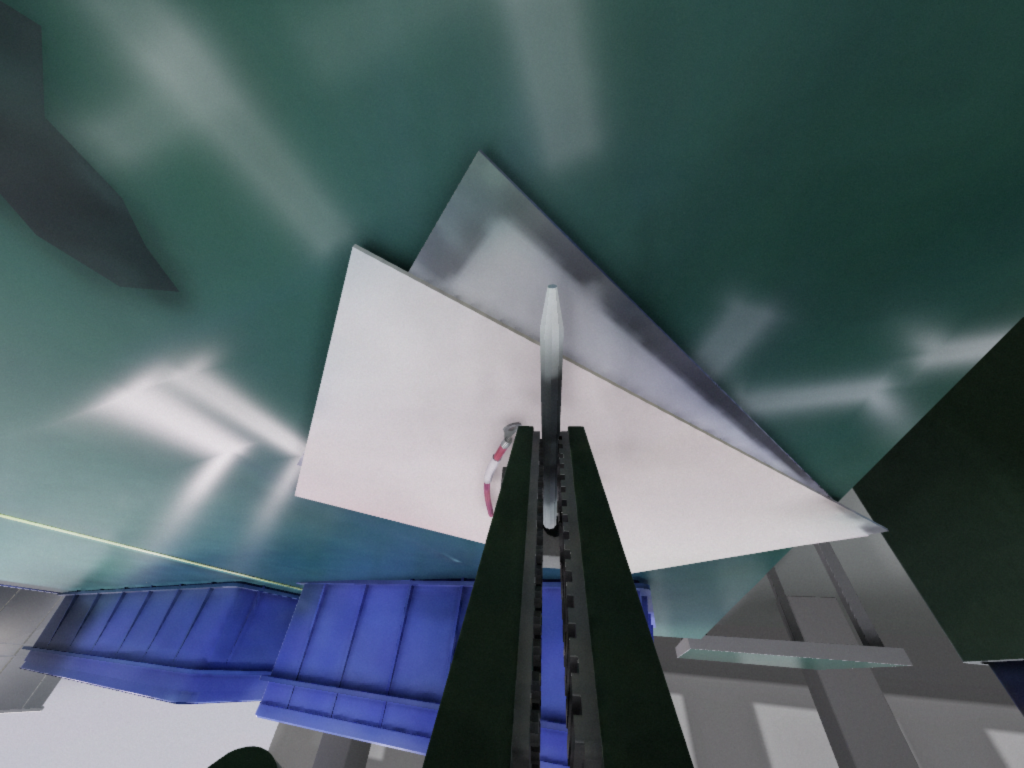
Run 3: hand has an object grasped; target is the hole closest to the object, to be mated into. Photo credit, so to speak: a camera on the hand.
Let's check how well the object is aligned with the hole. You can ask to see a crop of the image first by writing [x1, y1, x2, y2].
[500, 480, 600, 580]
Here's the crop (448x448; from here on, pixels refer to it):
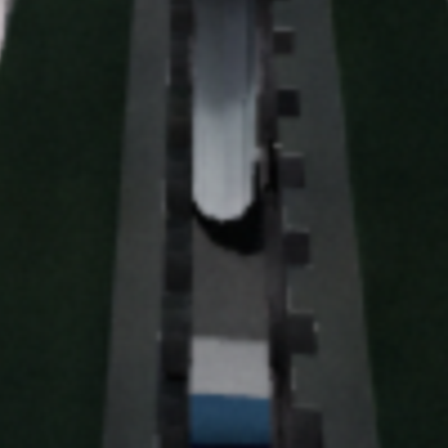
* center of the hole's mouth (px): [245, 198]
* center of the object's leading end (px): [222, 195]
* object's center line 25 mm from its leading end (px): [223, 48]
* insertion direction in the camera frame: [0.07, 0.66, 0.75]
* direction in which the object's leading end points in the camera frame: [0.07, 0.76, 0.65]
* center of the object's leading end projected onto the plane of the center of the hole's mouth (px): [218, 262]
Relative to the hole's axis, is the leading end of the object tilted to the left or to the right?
right
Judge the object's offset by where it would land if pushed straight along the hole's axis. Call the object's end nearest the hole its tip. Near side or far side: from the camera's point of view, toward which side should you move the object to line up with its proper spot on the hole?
Far side
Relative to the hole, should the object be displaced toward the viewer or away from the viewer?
Away from the viewer
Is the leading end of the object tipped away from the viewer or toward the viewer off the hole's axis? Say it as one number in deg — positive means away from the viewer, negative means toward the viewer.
-8
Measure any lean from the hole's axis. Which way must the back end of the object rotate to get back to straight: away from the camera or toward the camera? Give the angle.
Toward the camera, 8°
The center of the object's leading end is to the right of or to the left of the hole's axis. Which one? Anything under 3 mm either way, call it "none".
none
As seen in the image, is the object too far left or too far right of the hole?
Too far left
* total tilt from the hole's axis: 8 degrees
